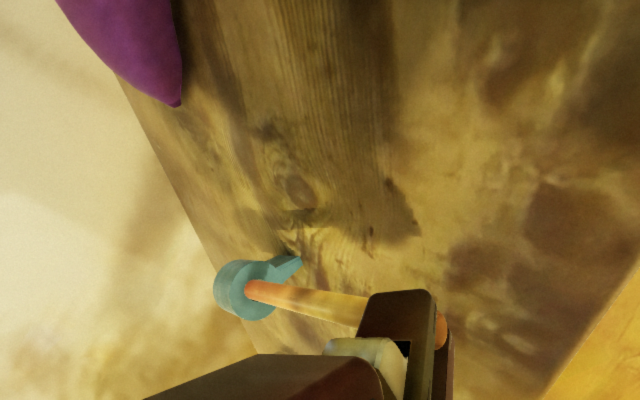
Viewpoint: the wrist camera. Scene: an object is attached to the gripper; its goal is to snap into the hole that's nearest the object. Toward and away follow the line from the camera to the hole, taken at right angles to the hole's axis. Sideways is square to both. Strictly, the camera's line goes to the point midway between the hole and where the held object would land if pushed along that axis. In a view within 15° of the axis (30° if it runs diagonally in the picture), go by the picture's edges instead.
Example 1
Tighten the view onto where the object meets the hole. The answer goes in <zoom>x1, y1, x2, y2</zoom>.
<zoom>210, 240, 310, 340</zoom>
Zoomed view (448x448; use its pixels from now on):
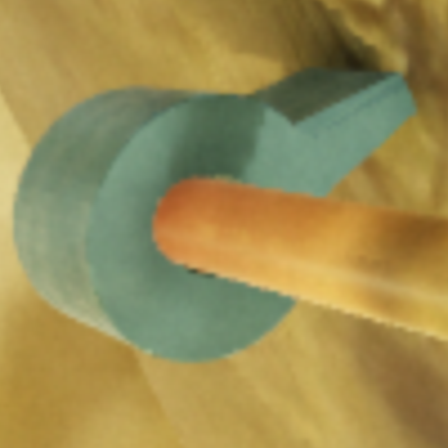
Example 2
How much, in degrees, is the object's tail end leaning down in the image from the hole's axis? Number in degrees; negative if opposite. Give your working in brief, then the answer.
Leading end at (185, 219)
50 mm back along its center line: (382, 262)
If it were straight, that would be at (374, 268)
The difference has a component of 7.7 px up in the image
At about 9.39 px/mm, that's 7.7 / 9.39 = 0.8 mm
Its tail end leans asin(0.8 / 50) = 1° that way, so its leading end points down in the image
Answer: -1
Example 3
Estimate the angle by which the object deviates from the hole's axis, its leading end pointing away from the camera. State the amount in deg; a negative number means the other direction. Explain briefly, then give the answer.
Leading end at (185, 219)
50 mm back along its center line: (382, 262)
If it were straight, that would be at (374, 268)
The difference has a component of 6.5 px farther from the camera
At about 7.31 px/mm, that's 6.5 / 7.31 = 0.9 mm
Its tail end leans asin(0.9 / 50) = 1° that way, so its leading end points closer to the camera
Answer: -1
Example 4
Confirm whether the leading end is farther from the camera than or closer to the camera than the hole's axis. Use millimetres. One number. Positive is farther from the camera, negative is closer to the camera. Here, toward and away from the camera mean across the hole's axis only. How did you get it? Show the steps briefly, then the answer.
Leading end at (185, 219), hole at (215, 225)
Gap along the axis ≈ 0.1 mm
Pushed straight in, it lands at (185, 218)
Its miss has a component of 30.7 px closer to the camera
Scale that way ≈ 6.24 px/mm
Offset = 30.7 / 6.24 = 4.9 mm
Answer: -4.9
